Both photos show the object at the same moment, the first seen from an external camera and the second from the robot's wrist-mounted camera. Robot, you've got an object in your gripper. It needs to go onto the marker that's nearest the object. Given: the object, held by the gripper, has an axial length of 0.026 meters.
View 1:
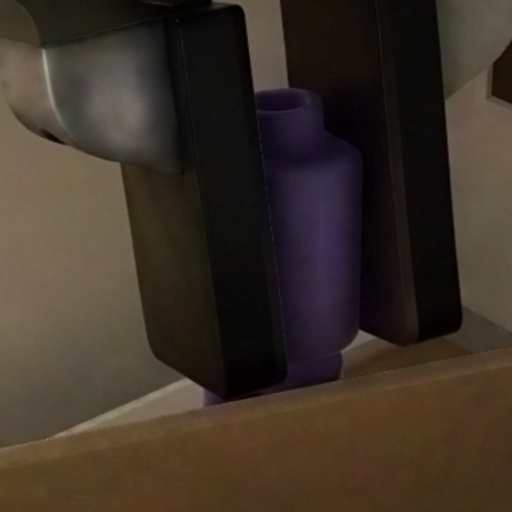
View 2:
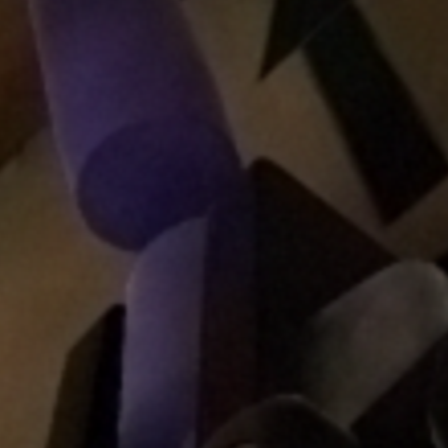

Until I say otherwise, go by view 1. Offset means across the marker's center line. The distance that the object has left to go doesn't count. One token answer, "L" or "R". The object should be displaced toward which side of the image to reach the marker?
L
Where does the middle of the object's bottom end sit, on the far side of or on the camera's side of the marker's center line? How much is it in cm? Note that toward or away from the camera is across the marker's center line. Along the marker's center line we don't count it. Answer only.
Camera's side, 0.68 cm
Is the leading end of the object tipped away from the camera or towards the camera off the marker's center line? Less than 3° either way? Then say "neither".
Towards
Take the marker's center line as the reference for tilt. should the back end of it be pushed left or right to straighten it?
right
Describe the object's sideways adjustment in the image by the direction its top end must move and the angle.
Right, 5°
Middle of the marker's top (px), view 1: (274, 356)
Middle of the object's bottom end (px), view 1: (286, 334)
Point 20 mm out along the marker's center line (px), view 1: (280, 200)
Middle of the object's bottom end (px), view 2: (215, 286)
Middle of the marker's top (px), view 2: (159, 188)
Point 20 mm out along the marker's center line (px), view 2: (202, 342)
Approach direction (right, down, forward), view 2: [-0.16, -0.65, 0.74]
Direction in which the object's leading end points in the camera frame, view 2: [-0.04, -0.60, 0.80]
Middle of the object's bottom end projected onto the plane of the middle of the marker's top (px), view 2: (200, 234)
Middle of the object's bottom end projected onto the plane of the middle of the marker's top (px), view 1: (284, 390)
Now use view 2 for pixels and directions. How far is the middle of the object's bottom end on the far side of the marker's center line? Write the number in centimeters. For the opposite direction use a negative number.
0.65
